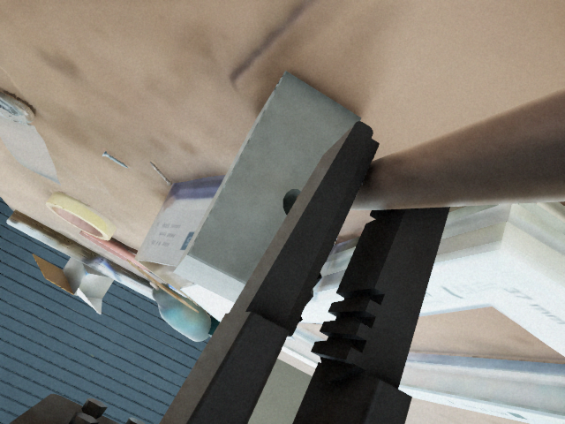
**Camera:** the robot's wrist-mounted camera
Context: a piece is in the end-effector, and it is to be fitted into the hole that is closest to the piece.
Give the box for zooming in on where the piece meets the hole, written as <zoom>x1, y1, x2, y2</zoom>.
<zoom>240, 150, 340, 250</zoom>
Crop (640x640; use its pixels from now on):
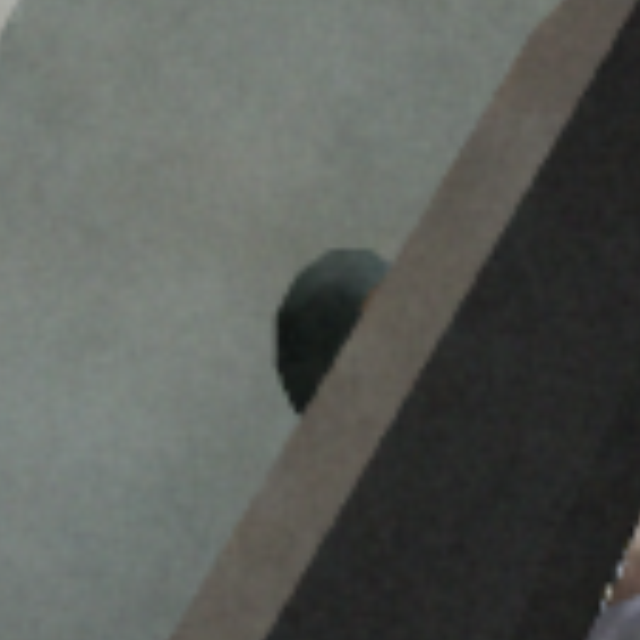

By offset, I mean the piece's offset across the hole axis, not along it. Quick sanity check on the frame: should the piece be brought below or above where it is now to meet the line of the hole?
Above

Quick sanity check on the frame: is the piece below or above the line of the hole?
Below

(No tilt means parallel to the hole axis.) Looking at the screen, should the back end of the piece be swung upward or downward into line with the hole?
upward

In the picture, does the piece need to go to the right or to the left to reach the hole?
It needs to go to the right.

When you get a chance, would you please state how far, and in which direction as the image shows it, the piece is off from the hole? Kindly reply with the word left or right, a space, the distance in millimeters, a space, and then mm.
left 2.8 mm
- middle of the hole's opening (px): (369, 351)
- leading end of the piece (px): (404, 324)
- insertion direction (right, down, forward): [-0.33, 0.26, 0.91]
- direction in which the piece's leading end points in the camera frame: [-0.15, 0.02, 0.99]
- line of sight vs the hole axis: 27.2°
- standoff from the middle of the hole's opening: 12.4 mm
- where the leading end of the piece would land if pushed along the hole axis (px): (326, 382)
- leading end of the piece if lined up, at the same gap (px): (449, 291)
